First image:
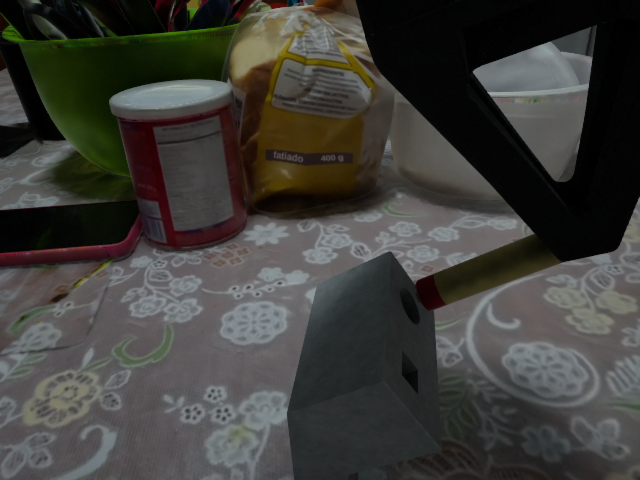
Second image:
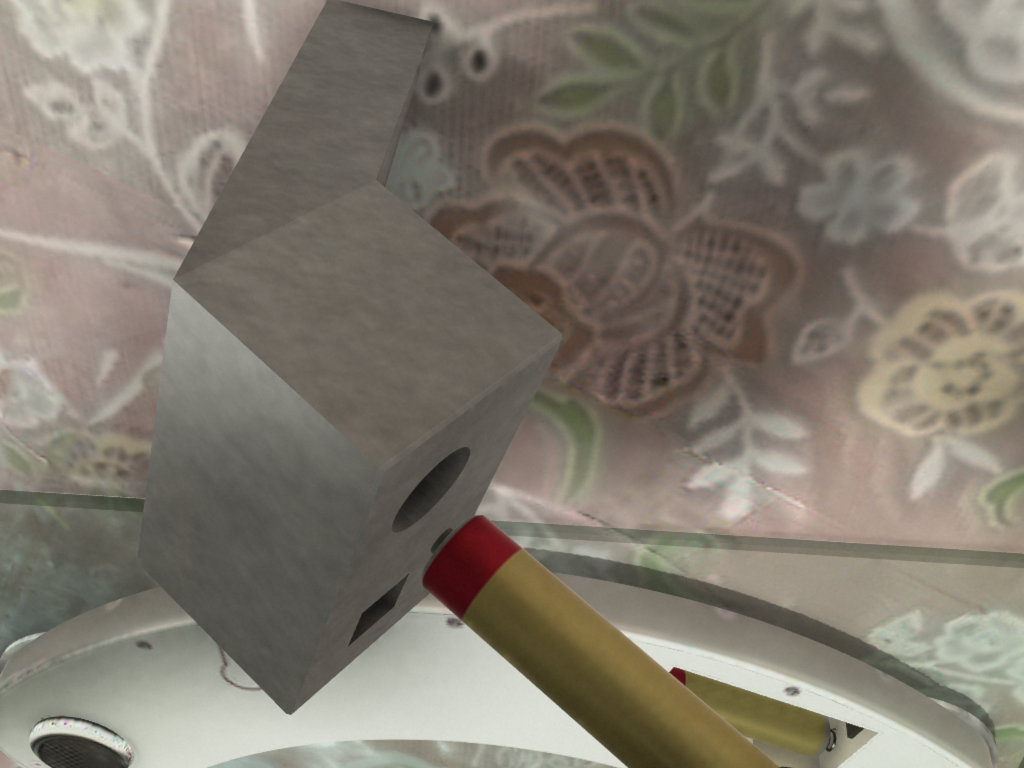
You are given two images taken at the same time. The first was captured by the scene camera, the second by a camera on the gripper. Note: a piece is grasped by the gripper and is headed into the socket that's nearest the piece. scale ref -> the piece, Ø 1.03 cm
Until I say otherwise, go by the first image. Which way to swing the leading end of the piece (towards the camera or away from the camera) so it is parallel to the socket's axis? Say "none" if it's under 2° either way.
none
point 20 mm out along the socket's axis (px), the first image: (468, 282)
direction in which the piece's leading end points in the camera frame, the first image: [-0.83, 0.39, 0.40]
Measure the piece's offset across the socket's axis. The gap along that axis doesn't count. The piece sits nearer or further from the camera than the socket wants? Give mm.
Nearer, 3 mm.
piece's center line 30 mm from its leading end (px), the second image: (653, 723)
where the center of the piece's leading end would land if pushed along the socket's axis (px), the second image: (410, 512)
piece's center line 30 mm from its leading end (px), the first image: (512, 261)
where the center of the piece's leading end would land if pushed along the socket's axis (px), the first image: (405, 302)
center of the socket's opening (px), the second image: (431, 490)
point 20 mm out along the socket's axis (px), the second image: (564, 610)
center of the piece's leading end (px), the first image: (418, 297)
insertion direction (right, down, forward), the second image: [-0.74, -0.63, 0.25]
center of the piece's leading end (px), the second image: (440, 539)
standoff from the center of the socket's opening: 5 mm
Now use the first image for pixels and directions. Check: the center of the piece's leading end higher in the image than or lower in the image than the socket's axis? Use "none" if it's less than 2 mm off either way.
none
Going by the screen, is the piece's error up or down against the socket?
The error is up on the screen.
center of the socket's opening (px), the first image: (410, 305)
